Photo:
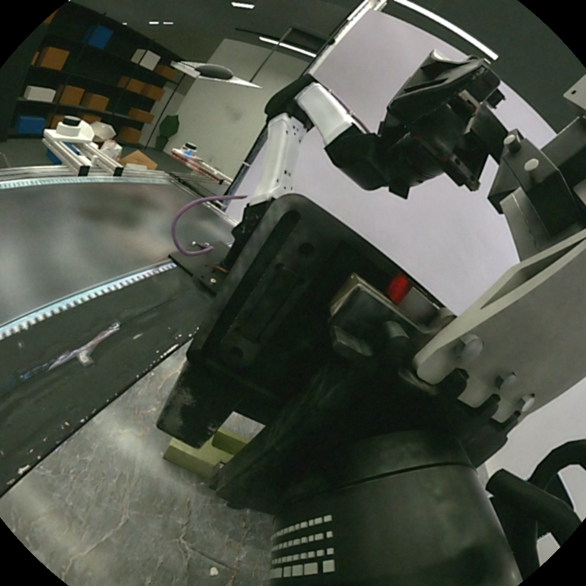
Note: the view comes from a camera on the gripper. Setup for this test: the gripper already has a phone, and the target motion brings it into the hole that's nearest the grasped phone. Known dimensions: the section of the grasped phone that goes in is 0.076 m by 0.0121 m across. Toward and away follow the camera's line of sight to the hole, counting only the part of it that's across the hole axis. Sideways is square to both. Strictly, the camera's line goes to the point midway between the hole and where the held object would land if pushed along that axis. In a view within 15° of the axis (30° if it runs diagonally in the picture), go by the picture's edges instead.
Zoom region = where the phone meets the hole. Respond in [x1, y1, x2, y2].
[130, 320, 340, 530]
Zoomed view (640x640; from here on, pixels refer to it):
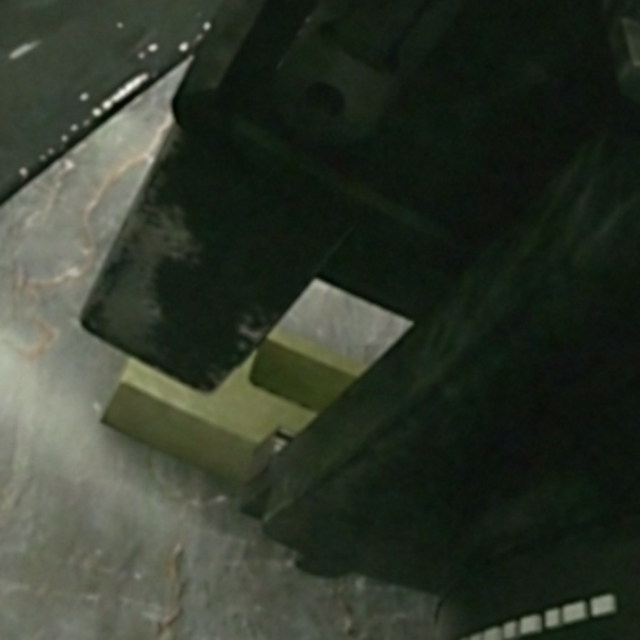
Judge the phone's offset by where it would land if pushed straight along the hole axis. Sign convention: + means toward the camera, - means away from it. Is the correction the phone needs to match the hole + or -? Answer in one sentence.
The correction is +.
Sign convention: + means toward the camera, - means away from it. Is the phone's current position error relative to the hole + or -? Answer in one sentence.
The error is -.
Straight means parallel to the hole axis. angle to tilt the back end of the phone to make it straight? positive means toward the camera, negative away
-7°
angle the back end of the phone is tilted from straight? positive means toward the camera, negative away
+7°
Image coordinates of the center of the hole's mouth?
(387, 413)
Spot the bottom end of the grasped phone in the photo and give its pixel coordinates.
(381, 291)
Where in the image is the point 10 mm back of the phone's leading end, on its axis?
(397, 278)
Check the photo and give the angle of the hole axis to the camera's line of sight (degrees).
34
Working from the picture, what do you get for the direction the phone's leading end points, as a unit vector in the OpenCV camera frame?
[-0.52, 0.68, 0.51]
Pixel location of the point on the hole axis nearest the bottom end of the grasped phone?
(423, 387)
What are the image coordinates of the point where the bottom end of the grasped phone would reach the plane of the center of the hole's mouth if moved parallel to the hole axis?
(350, 323)
